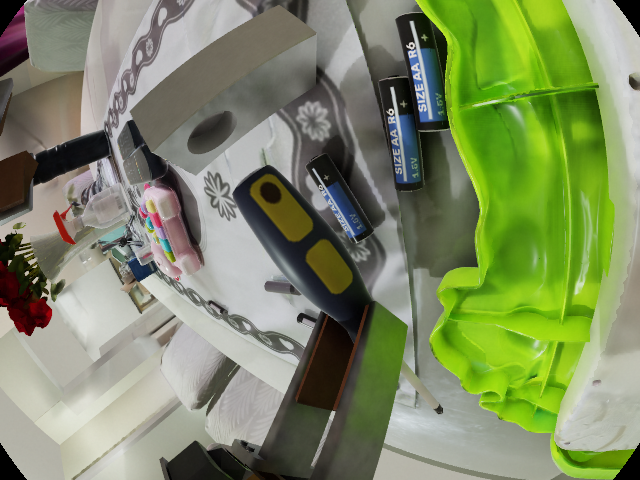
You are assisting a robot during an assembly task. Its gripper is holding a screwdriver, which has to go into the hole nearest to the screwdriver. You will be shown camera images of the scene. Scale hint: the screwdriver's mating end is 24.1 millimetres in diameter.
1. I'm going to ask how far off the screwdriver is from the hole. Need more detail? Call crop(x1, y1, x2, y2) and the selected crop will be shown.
crop(90, 70, 380, 360)
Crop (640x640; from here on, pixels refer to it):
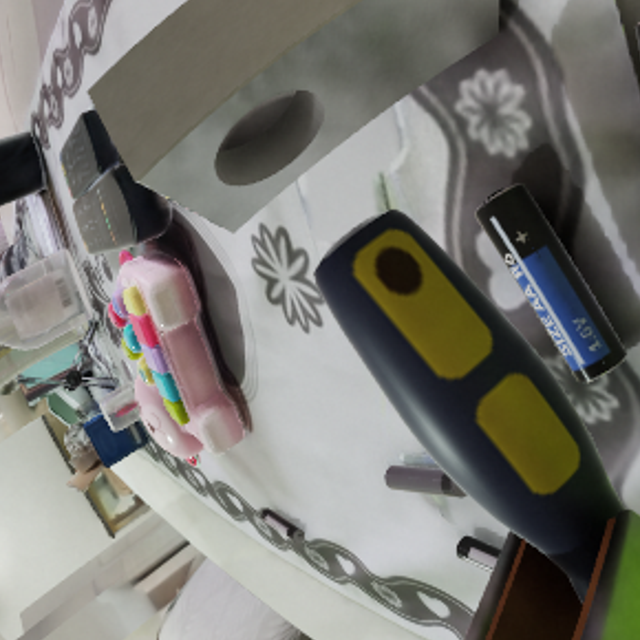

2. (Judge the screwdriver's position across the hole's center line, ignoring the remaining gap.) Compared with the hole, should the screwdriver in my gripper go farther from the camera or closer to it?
It should go closer to the camera.

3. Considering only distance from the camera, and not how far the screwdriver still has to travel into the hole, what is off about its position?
It is too far from the camera

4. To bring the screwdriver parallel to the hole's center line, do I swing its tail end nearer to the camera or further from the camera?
nearer

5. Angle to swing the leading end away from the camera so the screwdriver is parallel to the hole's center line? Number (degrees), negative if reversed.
13
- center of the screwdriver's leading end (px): (349, 235)
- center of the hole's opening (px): (271, 140)
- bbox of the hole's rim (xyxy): [215, 90, 324, 186]
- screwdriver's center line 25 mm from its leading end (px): (429, 337)
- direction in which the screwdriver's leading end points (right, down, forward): [-0.60, -0.77, -0.24]
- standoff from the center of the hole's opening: 24 mm
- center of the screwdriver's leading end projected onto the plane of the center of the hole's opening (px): (285, 150)
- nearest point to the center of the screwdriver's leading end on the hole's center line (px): (338, 228)
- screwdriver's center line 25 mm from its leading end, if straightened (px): (429, 336)
